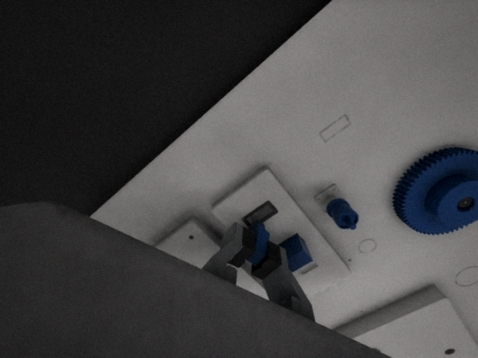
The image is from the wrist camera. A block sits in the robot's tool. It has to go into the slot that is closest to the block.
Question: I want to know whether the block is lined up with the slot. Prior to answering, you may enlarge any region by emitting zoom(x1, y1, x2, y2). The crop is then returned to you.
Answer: zoom(200, 190, 300, 290)
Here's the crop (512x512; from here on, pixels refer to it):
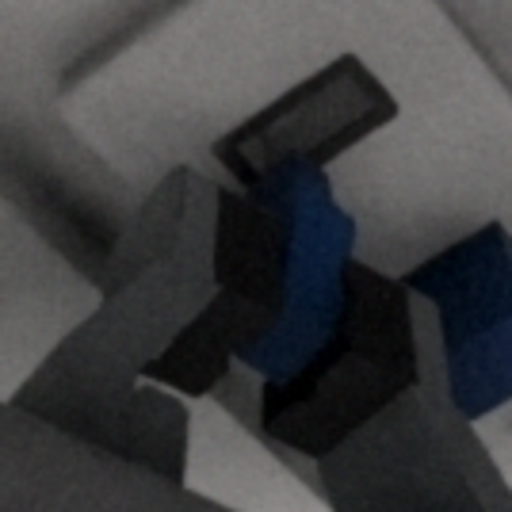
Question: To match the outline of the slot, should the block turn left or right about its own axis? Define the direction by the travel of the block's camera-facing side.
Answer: right
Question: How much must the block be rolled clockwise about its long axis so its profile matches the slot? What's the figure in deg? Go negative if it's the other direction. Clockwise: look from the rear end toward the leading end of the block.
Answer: 10
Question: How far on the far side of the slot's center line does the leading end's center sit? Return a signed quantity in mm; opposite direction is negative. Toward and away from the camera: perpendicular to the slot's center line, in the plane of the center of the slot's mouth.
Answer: 9.4
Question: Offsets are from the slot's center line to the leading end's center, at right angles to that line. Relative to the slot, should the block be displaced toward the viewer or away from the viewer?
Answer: Toward the viewer
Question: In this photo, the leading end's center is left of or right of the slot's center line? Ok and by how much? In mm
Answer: left, 6.7 mm
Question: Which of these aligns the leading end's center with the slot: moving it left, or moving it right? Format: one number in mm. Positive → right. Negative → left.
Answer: 6.7
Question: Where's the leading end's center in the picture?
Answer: [265, 204]
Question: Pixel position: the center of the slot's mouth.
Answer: [305, 129]
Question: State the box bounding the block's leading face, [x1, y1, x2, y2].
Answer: [203, 147, 328, 258]
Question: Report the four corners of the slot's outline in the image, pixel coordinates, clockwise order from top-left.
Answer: [232, 149], [346, 71], [379, 109], [265, 184]
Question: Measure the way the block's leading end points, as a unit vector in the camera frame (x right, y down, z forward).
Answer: [-0.01, -0.38, 0.92]
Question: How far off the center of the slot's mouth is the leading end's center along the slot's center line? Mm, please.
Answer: 3.1 mm
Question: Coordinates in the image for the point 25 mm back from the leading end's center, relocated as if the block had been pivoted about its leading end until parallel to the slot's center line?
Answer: [276, 333]
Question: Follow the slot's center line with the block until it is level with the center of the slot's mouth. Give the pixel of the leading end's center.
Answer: [264, 191]
